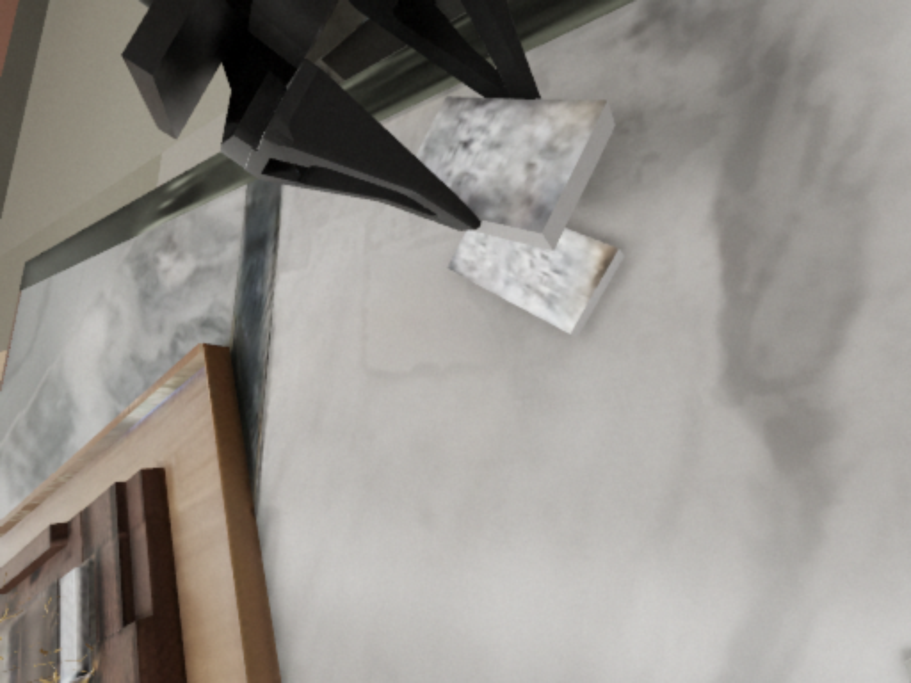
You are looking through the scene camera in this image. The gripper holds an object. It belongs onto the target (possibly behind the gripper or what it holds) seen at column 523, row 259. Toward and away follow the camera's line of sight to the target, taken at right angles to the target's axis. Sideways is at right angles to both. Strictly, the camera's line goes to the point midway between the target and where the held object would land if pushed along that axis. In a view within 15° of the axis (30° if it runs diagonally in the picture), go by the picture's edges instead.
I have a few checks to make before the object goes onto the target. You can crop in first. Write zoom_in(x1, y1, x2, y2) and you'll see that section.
zoom_in(330, 0, 800, 470)
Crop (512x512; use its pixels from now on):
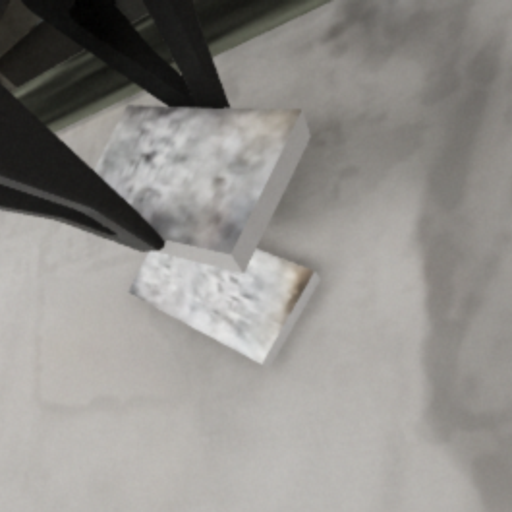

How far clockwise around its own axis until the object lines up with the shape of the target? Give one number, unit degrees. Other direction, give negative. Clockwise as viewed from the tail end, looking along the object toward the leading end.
8

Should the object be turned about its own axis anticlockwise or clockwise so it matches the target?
Clockwise

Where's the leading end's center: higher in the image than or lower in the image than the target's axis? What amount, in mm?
Higher, 20 mm

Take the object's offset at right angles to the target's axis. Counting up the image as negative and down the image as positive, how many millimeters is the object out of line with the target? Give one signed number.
-20 mm

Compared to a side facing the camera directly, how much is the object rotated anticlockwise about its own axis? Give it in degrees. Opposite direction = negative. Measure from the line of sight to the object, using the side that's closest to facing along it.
35

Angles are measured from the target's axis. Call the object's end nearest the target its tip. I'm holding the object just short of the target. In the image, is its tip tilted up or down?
Down

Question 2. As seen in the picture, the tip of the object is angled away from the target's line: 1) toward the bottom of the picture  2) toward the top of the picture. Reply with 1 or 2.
1

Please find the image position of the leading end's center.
(186, 191)

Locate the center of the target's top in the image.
(210, 282)

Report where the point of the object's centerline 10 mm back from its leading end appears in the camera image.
(174, 173)

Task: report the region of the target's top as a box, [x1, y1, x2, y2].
[126, 213, 316, 365]

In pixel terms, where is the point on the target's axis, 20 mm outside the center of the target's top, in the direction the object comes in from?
(191, 267)

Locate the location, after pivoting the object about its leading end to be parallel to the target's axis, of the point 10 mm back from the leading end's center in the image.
(173, 177)

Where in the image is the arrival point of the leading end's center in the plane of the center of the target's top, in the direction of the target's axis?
(234, 241)
